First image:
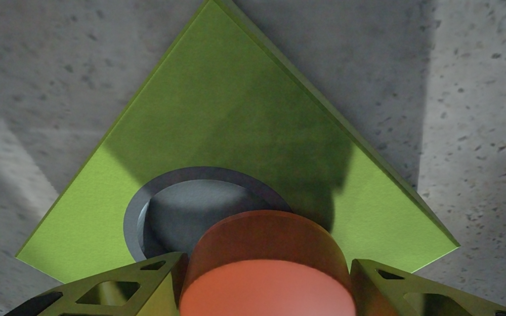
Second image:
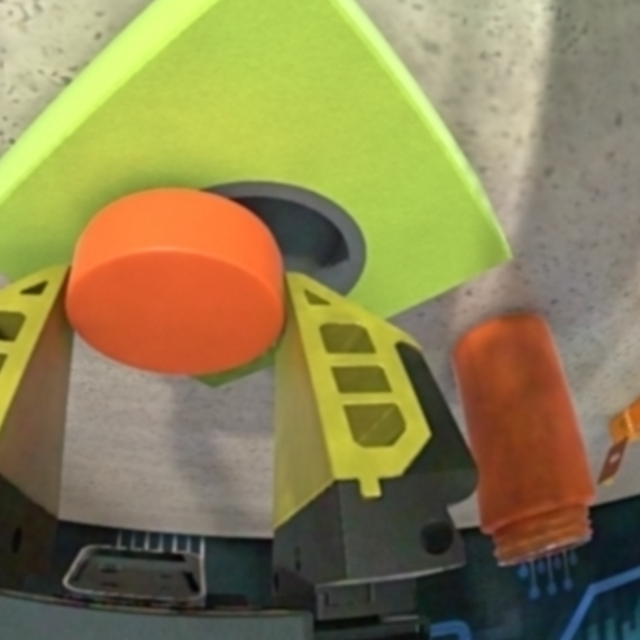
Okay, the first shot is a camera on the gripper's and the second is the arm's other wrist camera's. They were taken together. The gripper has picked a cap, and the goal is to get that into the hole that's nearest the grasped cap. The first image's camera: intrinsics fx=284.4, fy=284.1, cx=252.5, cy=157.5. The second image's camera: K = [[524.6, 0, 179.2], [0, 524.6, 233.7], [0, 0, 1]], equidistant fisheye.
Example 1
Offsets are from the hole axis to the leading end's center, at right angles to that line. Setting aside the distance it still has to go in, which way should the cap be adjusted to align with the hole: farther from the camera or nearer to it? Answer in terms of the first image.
Nearer
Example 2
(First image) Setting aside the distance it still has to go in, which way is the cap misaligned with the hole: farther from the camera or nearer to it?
Farther
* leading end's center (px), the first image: x=267, y=267
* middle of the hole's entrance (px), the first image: x=212, y=243
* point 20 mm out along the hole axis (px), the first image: x=200, y=294
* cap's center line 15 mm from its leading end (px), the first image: x=266, y=309
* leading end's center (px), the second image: x=178, y=263
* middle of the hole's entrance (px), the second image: x=251, y=267
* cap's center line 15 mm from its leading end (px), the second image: x=174, y=312
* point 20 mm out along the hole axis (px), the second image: x=252, y=331
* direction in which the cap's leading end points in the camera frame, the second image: [0.06, -0.72, 0.69]
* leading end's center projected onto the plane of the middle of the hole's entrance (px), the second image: x=180, y=249
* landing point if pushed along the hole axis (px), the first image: x=267, y=256
